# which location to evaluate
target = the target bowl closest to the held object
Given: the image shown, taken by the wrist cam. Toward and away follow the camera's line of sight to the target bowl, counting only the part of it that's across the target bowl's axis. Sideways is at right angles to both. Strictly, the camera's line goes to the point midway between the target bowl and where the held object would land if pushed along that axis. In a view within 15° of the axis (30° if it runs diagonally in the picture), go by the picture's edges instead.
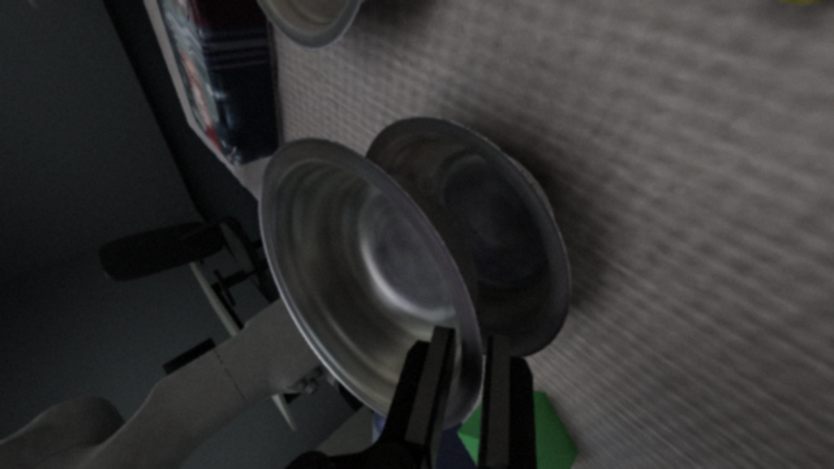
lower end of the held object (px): (411,254)
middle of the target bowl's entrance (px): (441,249)
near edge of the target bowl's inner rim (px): (522,197)
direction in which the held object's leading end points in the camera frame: [0.63, -0.36, 0.69]
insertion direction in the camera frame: [0.70, -0.43, 0.57]
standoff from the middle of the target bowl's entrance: 11.2 mm
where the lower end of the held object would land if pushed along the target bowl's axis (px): (426,245)
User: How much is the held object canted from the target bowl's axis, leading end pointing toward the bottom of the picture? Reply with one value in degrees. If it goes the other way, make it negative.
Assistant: 0.7
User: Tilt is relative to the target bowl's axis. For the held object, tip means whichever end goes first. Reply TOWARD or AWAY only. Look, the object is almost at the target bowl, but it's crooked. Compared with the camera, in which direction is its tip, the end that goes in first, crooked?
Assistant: AWAY
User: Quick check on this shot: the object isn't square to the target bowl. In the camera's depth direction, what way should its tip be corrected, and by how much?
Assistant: Toward the camera, 8.8°
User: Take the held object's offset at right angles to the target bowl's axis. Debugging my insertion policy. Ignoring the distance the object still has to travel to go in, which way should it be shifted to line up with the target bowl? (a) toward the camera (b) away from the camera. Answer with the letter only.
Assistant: a
